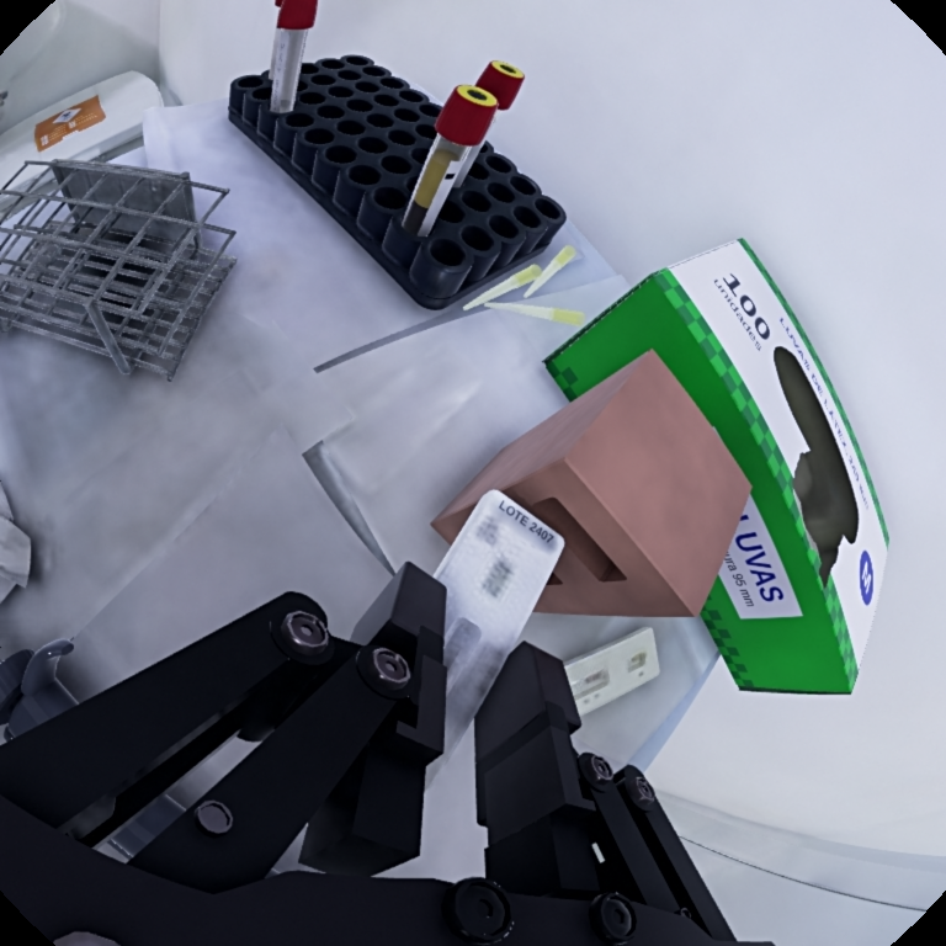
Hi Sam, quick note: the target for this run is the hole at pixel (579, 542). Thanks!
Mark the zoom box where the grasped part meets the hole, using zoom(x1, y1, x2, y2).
zoom(280, 320, 660, 700)
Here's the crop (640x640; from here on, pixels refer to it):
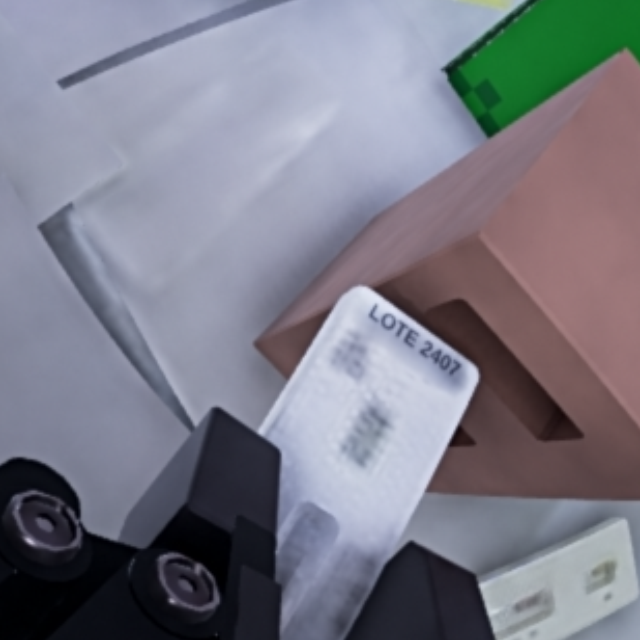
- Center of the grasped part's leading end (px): x=415, y=330
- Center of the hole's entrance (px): x=504, y=375
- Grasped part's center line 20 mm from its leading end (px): x=340, y=466
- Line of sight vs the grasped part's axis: 64°
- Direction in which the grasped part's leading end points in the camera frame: [0.48, -0.74, 0.46]
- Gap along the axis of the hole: 3.5 mm
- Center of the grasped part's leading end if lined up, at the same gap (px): x=490, y=395
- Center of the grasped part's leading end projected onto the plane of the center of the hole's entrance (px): x=430, y=311
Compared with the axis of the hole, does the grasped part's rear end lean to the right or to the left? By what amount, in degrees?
10° right
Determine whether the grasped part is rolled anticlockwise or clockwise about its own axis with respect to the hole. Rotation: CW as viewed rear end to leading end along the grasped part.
Anticlockwise
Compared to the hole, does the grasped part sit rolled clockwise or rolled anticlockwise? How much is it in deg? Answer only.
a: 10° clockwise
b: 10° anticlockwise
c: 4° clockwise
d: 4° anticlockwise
d
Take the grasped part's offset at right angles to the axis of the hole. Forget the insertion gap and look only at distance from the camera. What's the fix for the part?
Move it away from the camera.
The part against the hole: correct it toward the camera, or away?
away
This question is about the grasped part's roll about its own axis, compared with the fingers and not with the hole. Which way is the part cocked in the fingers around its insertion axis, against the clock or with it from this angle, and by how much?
Against the clock, 6°
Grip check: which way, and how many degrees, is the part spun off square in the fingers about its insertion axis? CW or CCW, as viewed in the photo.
CCW 6°
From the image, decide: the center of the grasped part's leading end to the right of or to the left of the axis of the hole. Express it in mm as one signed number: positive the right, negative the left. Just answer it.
-12.5
